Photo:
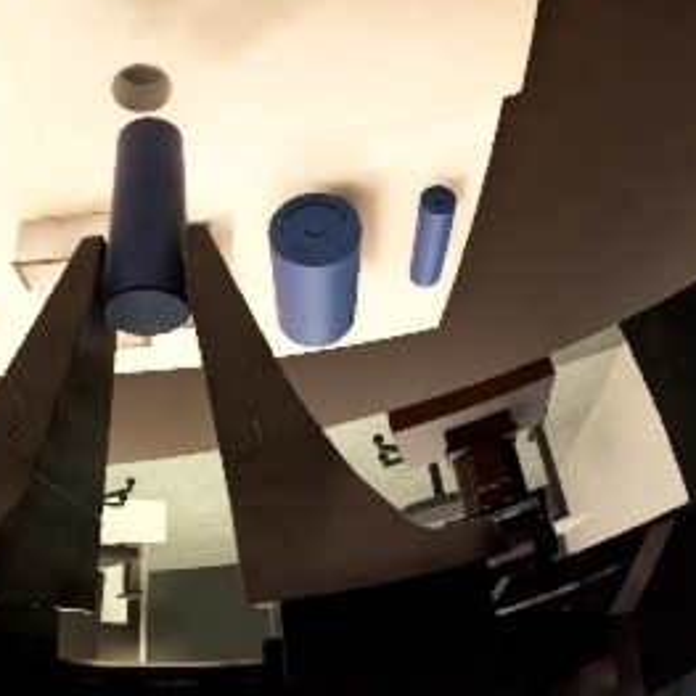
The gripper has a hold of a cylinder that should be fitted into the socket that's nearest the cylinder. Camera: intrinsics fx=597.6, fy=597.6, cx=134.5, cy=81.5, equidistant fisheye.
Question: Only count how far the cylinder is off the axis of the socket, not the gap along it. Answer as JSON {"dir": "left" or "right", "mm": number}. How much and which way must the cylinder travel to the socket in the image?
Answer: {"dir": "left", "mm": 2.4}
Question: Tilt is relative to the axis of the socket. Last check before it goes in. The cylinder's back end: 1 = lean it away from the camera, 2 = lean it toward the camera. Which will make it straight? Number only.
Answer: 1
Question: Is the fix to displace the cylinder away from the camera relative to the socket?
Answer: Yes
